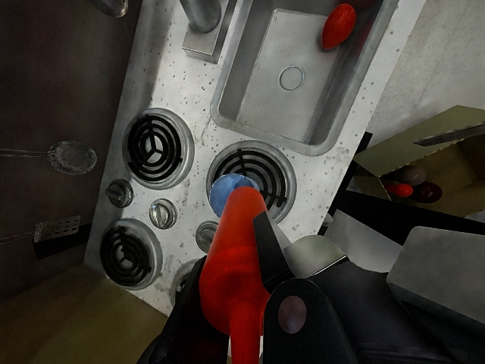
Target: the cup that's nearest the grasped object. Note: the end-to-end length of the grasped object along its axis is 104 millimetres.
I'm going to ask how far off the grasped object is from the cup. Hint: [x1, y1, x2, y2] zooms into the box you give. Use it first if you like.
[80, 134, 310, 364]
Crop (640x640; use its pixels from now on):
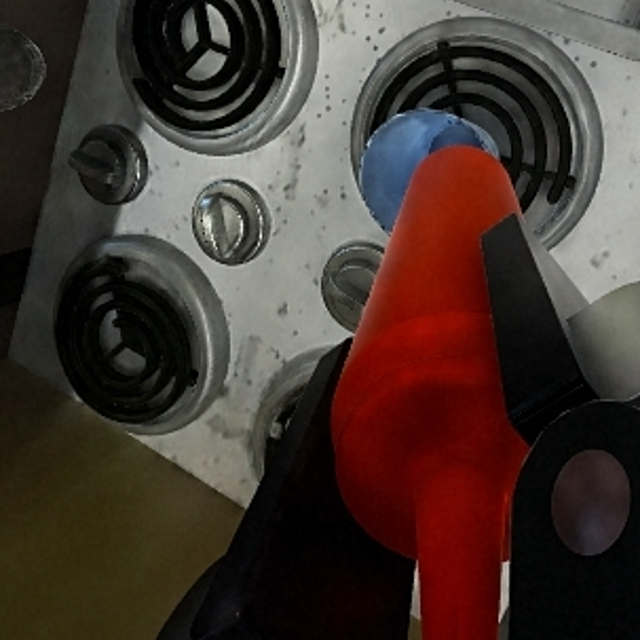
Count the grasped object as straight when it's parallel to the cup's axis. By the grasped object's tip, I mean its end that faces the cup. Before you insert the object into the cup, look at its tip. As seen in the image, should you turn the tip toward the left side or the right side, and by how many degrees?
The right side, 11 degrees
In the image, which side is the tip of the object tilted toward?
Left
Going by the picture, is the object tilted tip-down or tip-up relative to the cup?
tip-up
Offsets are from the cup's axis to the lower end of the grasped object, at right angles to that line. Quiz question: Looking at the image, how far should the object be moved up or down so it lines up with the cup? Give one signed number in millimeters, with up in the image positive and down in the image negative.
+3.4 mm
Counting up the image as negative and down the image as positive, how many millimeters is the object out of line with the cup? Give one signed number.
+3.4 mm
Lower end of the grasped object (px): (460, 193)
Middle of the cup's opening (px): (424, 178)
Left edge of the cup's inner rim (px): (361, 176)
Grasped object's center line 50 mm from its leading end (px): (460, 285)
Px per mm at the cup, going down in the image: 2.9
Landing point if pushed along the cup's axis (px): (463, 189)
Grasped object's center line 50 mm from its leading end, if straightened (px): (412, 244)
